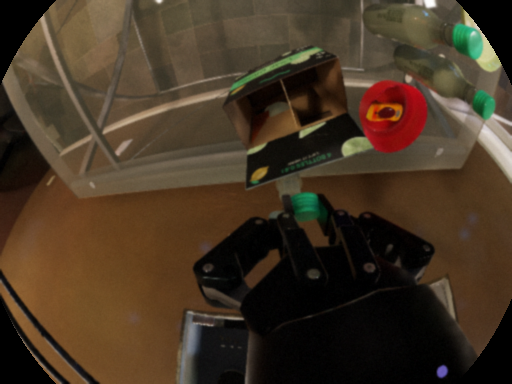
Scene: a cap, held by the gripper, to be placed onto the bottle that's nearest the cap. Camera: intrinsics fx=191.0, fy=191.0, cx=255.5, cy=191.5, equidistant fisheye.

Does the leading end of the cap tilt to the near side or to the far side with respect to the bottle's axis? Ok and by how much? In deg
near side, 12.4°
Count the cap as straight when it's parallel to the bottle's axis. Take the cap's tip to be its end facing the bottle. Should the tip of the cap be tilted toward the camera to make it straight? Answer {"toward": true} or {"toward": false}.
{"toward": false}
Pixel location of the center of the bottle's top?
[290, 197]
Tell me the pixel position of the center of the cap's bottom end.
[303, 198]
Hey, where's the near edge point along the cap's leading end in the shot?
[302, 191]
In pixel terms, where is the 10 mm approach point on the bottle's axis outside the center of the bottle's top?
[291, 206]
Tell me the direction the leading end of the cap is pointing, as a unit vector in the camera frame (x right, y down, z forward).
[0.00, -0.88, 0.48]
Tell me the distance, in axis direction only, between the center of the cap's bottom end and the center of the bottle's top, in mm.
4 mm
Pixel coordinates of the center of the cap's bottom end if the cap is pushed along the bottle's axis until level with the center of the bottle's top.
[302, 195]
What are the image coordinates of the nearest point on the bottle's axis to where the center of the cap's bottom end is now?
[291, 201]
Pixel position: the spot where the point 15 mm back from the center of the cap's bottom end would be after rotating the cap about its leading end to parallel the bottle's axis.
[305, 213]
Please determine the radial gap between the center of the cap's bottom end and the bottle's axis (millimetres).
11 mm
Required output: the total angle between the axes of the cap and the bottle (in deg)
12.5°
